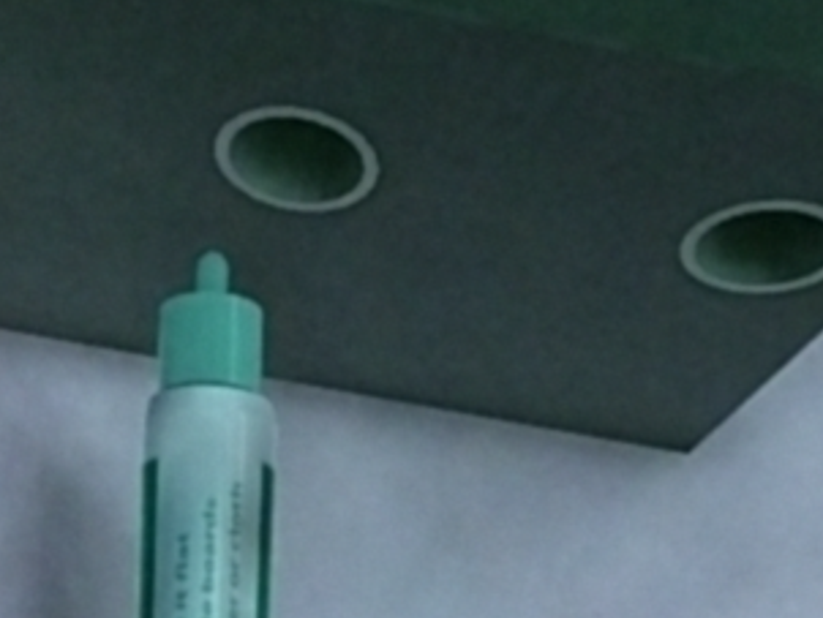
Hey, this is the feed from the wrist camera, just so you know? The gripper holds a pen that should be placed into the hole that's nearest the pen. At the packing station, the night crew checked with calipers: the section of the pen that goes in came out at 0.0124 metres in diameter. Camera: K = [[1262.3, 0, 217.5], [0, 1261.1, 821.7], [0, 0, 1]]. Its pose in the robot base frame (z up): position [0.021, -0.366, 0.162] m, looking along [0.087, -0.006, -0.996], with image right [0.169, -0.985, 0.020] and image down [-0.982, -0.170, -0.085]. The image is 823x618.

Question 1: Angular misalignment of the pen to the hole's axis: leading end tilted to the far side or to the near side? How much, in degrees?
5 degrees to the near side
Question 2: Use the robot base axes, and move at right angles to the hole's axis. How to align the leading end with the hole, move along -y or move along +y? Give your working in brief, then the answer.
Move right ≈ 8.0 mm, along [0.00, -1.00, -0.05]
Move to the far side ≈ -0.5 mm, along [0.00, 0.05, -1.00]
y: 8.0 × -1.0 + -0.5 × 0.05 = -8.0 mm
So: -y
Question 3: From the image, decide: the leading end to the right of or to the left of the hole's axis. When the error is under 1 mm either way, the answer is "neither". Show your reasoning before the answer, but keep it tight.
Leading end at (213, 252), hole at (295, 162)
Gap along the axis ≈ 13.3 mm
Pushed straight in, it lands at (231, 151)
Its miss has a component of 65.5 px left
Scale that way ≈ 8.14 px/mm
Offset = 65.5 / 8.14 = 8.0 mm
So: Left
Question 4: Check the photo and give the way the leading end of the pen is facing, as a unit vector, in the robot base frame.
[0.99, 0.14, 0.10]
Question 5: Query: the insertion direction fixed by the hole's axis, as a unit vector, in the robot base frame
[1.00, 0.00, 0.00]
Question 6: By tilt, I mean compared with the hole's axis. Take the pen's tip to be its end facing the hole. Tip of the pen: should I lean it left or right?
Right.
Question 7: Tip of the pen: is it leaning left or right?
Left.
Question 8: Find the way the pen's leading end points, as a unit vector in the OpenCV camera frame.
[0.03, -1.00, -0.01]
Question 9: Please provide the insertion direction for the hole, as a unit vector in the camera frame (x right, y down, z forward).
[0.17, -0.98, 0.09]
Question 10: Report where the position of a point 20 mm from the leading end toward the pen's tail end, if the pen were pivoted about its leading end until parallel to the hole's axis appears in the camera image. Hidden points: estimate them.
(185, 408)
